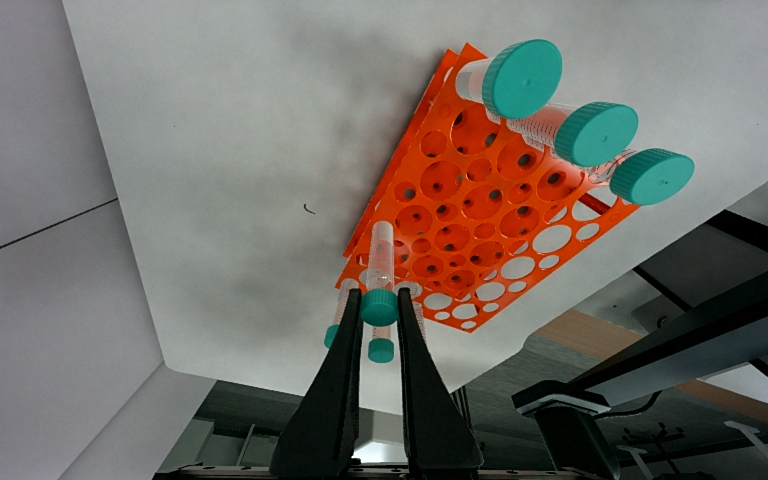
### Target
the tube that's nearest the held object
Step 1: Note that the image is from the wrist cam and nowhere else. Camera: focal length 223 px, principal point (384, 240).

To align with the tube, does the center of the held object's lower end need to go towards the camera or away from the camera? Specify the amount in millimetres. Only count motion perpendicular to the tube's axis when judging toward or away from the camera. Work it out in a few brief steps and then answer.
Leading end at (380, 300), tube at (380, 286)
Gap along the axis ≈ 5.6 mm
Pushed straight on, it lands at (380, 293)
Its miss has a component of 6.4 px away from the camera
Scale that way ≈ 1.13 px/mm
Offset = 6.4 / 1.13 = 5.7 mm
Answer: 5.7 mm towards
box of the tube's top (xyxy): [365, 276, 394, 295]
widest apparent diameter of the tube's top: 28 px
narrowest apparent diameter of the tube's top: 19 px
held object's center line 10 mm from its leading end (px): (379, 315)
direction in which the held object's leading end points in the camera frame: [0.03, -0.59, 0.81]
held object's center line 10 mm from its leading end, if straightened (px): (379, 315)
